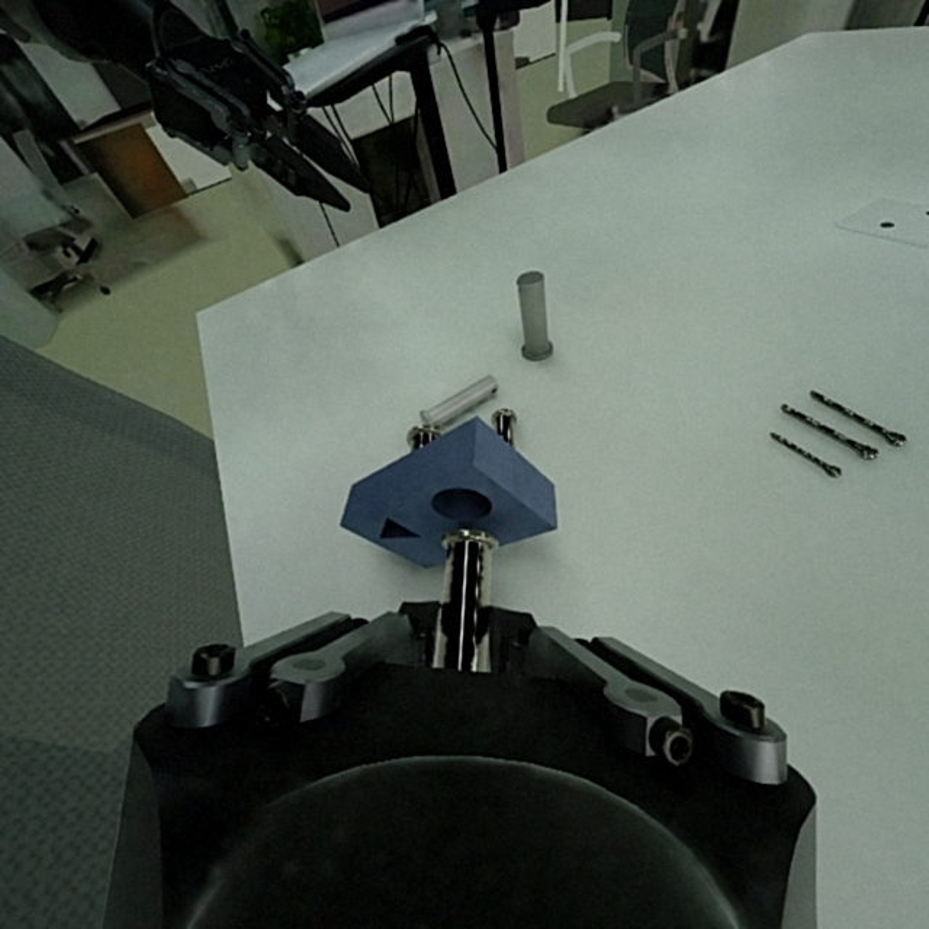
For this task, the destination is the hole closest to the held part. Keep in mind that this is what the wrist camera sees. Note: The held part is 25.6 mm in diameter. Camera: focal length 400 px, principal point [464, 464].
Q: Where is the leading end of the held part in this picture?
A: [470, 538]
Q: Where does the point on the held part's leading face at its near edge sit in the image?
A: [471, 528]
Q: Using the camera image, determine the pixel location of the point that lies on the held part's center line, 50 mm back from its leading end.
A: [461, 660]
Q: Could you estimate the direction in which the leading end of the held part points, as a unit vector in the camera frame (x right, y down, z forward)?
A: [0.08, -0.87, 0.49]
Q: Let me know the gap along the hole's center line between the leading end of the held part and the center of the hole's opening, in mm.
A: 9.2 mm
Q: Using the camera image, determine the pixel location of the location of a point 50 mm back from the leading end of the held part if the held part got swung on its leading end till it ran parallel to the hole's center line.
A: [461, 657]
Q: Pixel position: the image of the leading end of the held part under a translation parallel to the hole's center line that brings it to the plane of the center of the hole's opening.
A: [471, 520]
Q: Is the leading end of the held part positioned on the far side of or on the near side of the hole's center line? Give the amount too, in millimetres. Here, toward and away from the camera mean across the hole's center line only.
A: far side, 12.8 mm
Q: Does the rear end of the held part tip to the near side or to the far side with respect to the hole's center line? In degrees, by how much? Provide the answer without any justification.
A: far side, 8°
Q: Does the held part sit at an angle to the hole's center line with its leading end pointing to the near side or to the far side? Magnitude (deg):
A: near side, 8°
